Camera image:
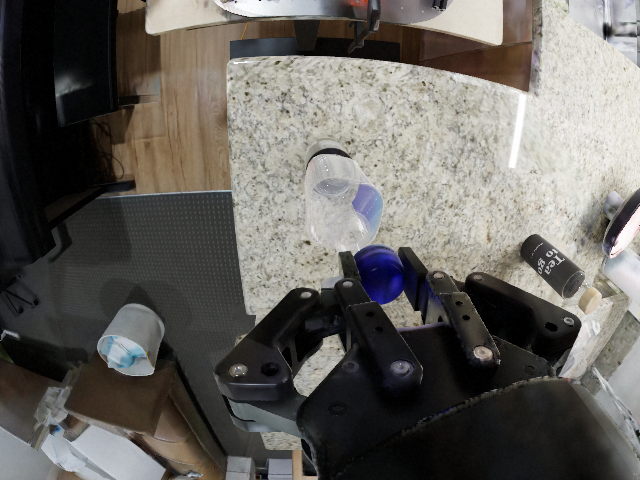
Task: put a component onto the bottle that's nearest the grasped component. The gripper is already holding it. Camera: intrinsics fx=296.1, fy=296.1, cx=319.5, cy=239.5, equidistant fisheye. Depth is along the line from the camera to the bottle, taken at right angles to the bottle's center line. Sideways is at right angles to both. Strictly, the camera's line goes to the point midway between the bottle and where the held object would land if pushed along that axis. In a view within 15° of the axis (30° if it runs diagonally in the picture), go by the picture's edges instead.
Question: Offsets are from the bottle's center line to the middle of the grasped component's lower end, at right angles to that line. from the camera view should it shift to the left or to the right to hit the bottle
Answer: to the left

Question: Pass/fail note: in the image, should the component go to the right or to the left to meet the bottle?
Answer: To the left

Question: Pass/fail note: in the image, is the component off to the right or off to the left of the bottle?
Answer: Off to the right
